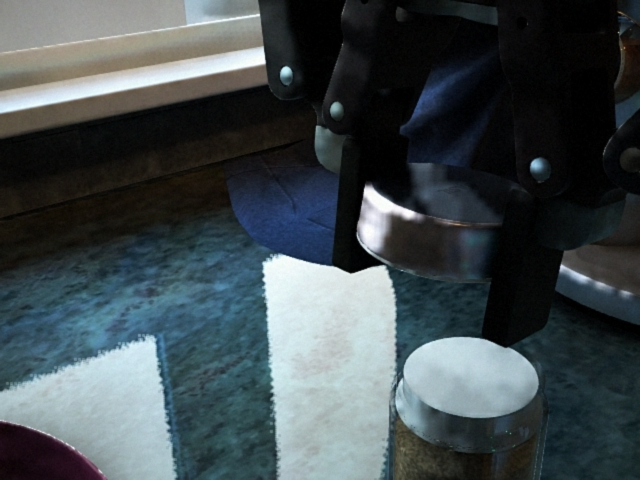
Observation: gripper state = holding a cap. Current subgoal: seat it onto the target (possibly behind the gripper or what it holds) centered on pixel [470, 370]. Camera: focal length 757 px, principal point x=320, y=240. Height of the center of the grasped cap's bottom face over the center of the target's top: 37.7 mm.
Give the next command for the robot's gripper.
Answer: Swing the cap's top 6.7° left and 3.5° towards the camera, pivoting on its lower end. Shift the cap 9.2 mm right and 1.9 mm towards the camera. Then guide it straight on.
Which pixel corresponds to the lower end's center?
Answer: x=442, y=243
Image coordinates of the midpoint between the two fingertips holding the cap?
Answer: x=431, y=305
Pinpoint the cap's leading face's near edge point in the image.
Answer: x=438, y=281
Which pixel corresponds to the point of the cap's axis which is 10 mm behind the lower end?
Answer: x=448, y=207
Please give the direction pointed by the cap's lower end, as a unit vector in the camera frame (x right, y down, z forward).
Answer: [-0.10, 0.91, 0.41]
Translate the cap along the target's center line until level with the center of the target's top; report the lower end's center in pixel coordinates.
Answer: x=436, y=364
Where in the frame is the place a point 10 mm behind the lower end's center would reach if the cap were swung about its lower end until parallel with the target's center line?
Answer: x=443, y=208
